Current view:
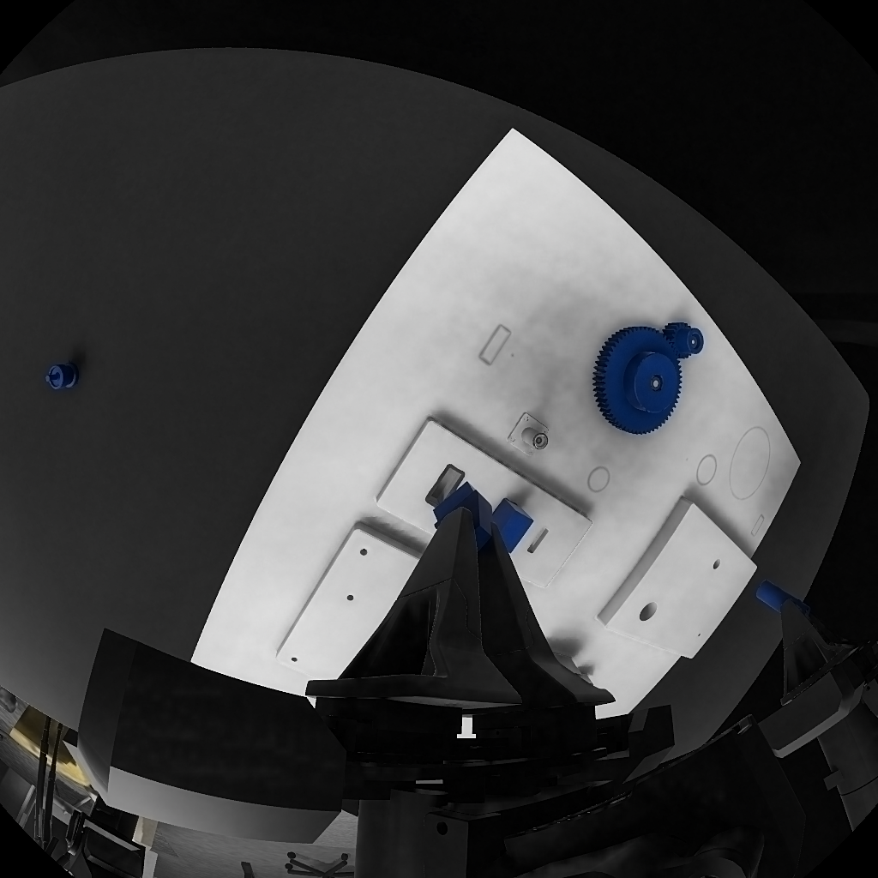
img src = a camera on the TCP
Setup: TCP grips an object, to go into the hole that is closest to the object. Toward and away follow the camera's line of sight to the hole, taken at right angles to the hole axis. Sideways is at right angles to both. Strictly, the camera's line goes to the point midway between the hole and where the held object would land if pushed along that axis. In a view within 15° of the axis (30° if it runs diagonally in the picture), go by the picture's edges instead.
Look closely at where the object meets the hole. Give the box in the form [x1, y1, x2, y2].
[350, 380, 520, 550]
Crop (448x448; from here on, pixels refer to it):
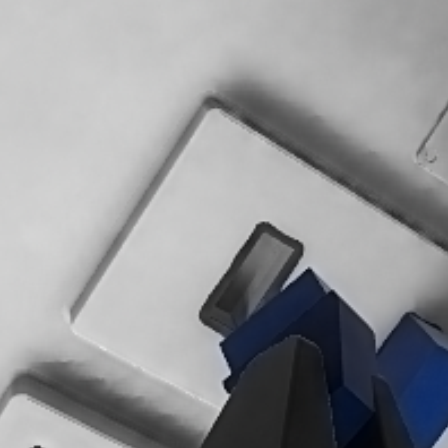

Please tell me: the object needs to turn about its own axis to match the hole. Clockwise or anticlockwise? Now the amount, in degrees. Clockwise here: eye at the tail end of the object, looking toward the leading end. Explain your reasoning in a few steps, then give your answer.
Across its leading end, its midline runs from (231, 355) to (322, 279)
Matched to the hole, that would run from (242, 362) to (312, 272)
So it's rolled about 15° clockwise
So: 15° anticlockwise

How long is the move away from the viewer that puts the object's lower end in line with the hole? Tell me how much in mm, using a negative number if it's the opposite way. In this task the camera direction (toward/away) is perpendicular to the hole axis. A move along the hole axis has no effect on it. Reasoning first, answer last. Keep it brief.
Leading end at (276, 317), hole at (251, 283)
Gap along the axis ≈ 35.1 mm
Pushed straight in, it lands at (234, 248)
Its miss has a component of 38.1 px toward the viewer
Scale that way ≈ 4.97 px/mm
Offset = 38.1 / 4.97 = 7.7 mm
So: +7.7

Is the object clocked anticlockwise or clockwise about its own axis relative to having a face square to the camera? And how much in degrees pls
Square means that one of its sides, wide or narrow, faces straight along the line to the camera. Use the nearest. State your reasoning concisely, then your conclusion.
Across its leading end, its midline runs from (231, 355) to (322, 279)
Square to the camera, that would run from (223, 346) to (329, 289)
So it's rolled about 15° anticlockwise
So: 15° anticlockwise

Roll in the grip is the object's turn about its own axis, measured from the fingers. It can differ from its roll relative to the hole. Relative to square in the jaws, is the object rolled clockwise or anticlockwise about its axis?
clockwise

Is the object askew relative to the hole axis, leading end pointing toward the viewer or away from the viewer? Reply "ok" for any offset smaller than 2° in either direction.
toward

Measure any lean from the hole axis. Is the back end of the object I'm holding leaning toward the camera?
No.

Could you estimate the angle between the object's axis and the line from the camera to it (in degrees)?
38

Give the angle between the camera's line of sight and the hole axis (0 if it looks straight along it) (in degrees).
23

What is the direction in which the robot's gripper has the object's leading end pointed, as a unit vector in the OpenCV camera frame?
[-0.26, -0.41, 0.87]
